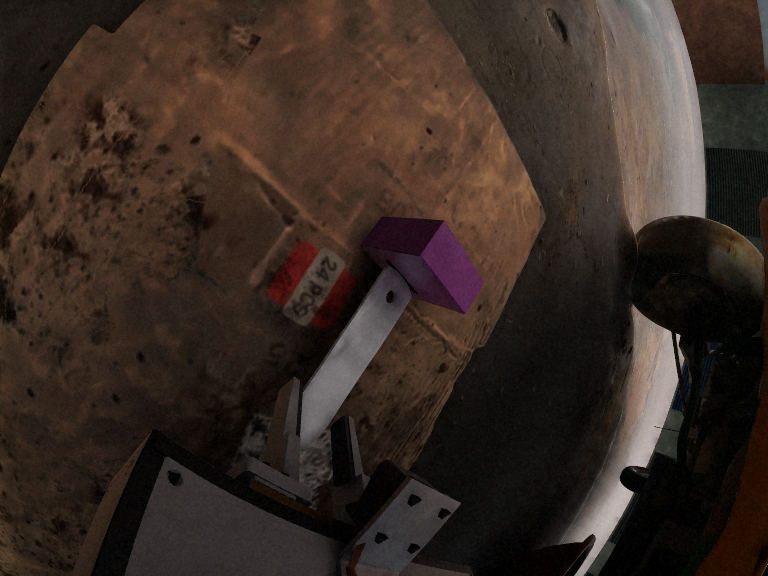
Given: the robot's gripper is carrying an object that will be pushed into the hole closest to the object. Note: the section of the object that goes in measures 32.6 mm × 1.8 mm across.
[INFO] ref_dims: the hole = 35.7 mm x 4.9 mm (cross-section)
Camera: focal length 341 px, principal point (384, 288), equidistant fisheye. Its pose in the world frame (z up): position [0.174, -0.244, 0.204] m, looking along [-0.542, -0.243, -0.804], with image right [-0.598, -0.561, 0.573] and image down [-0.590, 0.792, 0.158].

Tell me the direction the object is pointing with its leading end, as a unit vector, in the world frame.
[-0.04, -1.00, -0.09]

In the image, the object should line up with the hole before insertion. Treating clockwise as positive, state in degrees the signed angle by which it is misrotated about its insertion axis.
+5°

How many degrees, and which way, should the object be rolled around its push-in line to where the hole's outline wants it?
5° counterclockwise.

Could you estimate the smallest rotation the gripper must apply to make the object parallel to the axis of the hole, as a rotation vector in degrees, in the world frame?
[-5, 0, 2]

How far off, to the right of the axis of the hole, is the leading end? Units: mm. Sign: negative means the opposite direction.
0.3

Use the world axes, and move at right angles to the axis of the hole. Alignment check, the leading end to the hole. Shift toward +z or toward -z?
-z

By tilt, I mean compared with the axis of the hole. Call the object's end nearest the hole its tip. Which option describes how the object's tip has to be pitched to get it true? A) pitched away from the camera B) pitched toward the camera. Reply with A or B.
B

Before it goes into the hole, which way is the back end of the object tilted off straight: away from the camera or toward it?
The back end is tilted 5° toward the camera.

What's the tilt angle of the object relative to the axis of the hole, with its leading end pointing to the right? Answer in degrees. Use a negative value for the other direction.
-1

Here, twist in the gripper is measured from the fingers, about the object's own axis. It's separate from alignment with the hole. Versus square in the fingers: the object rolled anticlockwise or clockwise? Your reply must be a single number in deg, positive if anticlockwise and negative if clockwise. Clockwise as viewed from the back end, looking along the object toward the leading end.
-19

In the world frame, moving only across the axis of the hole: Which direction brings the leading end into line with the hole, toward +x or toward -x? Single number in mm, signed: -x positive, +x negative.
1.1

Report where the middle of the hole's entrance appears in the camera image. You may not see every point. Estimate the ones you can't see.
(402, 277)

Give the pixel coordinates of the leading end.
(402, 278)

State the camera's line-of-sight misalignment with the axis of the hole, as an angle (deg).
73

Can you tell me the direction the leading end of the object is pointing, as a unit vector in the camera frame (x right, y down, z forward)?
[0.53, -0.78, 0.33]

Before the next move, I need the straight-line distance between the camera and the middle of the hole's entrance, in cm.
21.6 cm

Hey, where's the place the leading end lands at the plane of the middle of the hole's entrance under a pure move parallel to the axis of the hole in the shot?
(403, 277)

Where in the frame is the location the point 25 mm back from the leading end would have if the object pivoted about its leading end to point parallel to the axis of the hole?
(380, 310)

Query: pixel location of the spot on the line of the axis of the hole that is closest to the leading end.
(401, 278)

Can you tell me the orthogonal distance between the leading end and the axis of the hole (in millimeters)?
2.4
